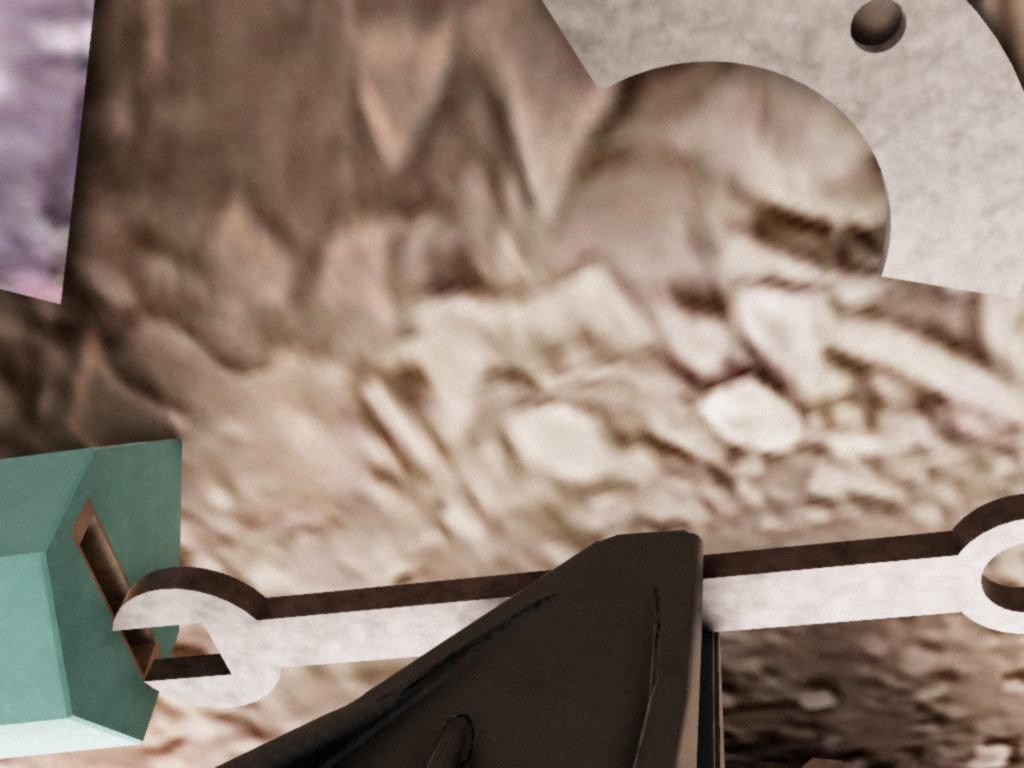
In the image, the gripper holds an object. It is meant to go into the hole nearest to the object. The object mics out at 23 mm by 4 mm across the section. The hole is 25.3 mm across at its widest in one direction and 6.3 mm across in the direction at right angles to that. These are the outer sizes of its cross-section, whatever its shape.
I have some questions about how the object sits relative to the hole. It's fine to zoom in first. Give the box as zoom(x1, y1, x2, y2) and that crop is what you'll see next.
zoom(50, 218, 600, 768)
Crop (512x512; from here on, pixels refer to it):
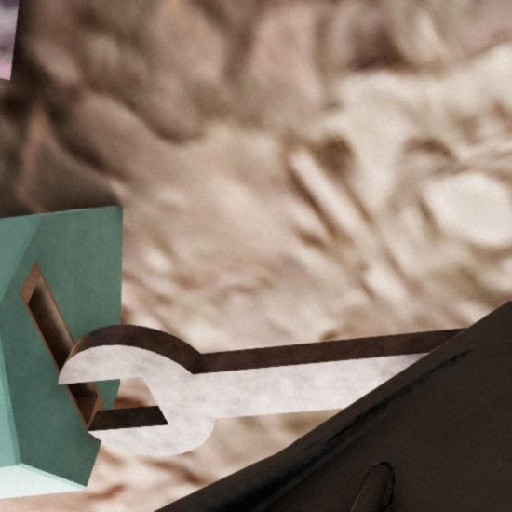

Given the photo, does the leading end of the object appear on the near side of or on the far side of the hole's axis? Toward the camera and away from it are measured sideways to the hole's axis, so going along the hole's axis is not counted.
Near side

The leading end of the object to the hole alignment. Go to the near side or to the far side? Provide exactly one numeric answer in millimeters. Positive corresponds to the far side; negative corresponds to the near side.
2.5

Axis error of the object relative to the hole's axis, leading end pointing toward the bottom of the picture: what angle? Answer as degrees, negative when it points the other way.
-1

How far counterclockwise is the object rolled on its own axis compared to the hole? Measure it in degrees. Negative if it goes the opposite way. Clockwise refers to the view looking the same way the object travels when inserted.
0

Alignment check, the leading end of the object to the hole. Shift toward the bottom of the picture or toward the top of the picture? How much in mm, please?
6.8 mm up

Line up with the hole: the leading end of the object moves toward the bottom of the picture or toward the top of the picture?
Up

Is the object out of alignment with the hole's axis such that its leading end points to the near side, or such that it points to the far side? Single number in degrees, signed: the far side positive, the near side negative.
8

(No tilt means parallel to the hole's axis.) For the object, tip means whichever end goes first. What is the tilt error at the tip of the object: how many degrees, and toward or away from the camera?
8° away from the camera

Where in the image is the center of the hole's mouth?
(64, 352)

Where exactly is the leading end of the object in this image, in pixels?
(78, 397)

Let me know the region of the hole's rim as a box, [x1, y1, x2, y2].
[27, 275, 98, 426]

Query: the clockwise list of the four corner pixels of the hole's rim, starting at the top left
(40, 275), (98, 395), (87, 426), (27, 304)

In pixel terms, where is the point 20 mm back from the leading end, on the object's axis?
(202, 386)

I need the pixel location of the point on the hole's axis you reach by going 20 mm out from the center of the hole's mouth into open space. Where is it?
(193, 337)

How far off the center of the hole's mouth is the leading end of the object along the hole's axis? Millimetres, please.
2.8 mm

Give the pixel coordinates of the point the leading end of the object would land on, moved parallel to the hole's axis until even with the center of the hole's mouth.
(59, 399)

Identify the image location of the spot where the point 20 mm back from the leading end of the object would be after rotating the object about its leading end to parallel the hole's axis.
(210, 383)

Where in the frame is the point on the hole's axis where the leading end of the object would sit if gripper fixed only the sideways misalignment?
(82, 350)

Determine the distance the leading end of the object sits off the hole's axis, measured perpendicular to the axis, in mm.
7.2
